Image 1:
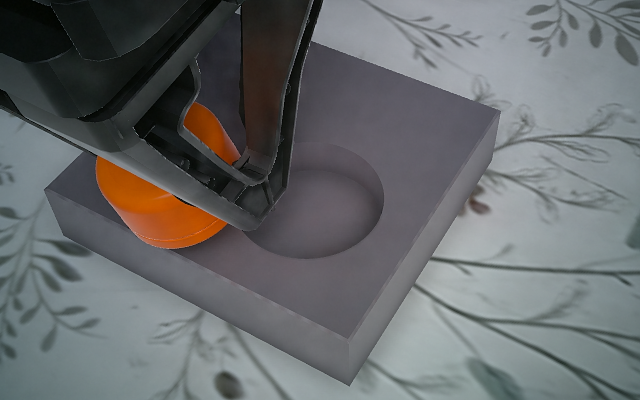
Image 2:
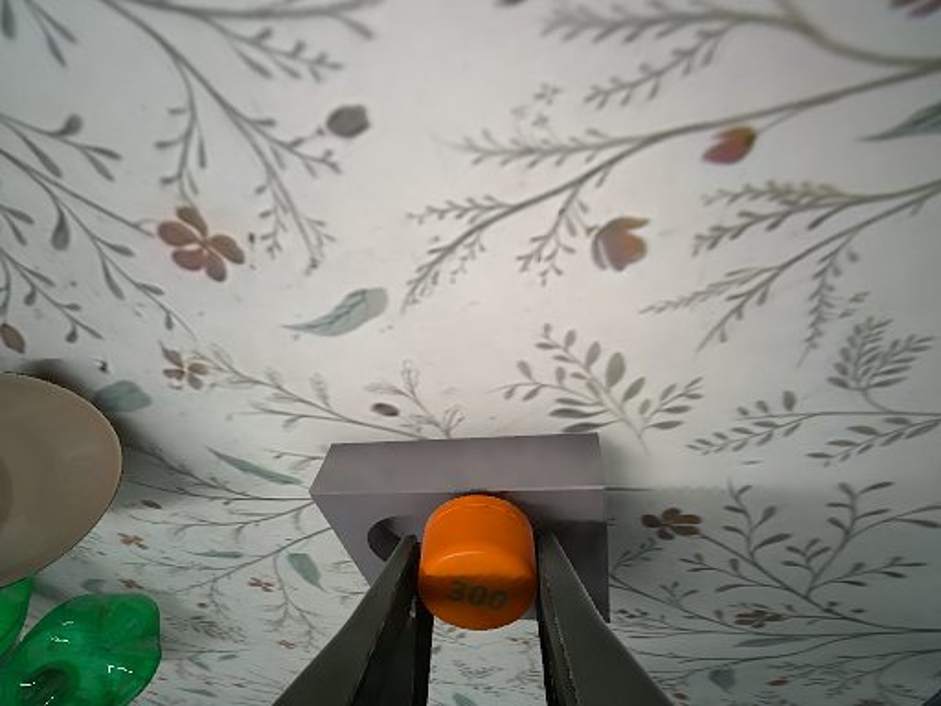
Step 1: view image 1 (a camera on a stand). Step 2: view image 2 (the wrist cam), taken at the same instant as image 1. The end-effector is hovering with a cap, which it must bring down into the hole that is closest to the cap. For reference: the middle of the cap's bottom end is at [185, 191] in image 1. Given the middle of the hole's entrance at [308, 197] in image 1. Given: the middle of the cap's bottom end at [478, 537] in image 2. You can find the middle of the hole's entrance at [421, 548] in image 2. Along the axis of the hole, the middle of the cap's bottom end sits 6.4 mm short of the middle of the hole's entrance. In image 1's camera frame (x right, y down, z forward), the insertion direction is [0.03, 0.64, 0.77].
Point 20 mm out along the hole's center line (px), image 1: [304, 139]
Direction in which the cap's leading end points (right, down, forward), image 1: [0.25, 0.52, 0.82]
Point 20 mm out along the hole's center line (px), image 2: [407, 614]
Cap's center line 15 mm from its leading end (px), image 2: [477, 584]
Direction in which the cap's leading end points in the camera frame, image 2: [0.03, -0.39, 0.92]
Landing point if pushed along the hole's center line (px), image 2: [480, 517]
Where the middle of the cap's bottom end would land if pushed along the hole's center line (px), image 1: [190, 208]

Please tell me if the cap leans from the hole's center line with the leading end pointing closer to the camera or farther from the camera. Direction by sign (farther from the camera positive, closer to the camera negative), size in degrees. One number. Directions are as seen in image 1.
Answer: 4.8

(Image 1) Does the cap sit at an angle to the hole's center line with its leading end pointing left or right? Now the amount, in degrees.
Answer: Right, 13.6°

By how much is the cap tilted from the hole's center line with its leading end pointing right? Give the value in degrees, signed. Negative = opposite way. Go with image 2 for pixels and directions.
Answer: -3.0

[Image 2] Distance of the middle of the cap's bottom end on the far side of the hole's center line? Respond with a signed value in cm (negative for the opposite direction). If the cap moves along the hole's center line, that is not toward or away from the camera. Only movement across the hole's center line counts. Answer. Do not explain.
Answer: -2.31
